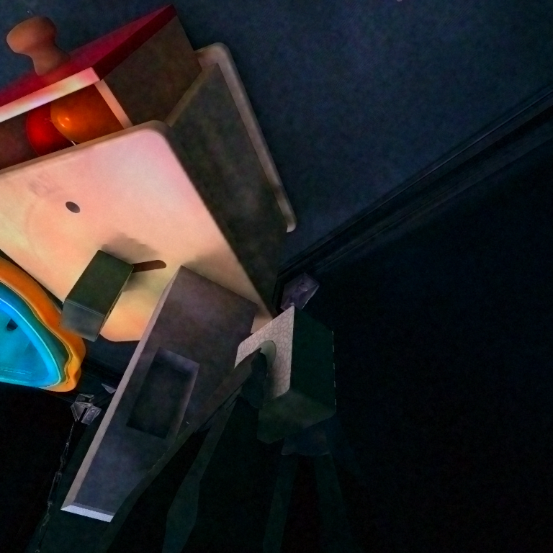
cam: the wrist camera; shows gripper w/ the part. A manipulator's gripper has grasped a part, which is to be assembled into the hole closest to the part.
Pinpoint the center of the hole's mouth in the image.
(166, 392)

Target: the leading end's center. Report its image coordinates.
(252, 391)

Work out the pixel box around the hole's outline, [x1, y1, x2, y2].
[124, 346, 200, 442]

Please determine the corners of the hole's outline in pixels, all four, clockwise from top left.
(158, 346), (200, 364), (174, 442), (124, 425)

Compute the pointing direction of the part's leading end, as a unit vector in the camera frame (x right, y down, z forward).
[-0.64, 0.53, 0.56]

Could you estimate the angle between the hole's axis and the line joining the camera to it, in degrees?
23 degrees

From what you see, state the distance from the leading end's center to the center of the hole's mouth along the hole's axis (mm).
37 mm

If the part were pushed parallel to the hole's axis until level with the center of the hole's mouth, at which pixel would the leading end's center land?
(215, 412)

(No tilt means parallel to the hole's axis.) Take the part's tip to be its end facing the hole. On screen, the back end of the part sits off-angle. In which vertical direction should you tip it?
Down

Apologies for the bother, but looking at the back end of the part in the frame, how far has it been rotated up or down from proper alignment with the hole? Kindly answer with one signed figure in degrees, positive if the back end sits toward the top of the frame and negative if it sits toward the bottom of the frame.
+6°

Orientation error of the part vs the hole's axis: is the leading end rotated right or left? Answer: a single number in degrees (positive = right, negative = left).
-8

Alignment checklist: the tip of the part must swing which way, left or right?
right

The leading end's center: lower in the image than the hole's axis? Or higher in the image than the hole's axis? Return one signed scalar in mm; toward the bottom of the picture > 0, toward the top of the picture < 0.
6

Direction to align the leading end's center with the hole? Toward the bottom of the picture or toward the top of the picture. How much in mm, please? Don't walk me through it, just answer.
up, 6 mm
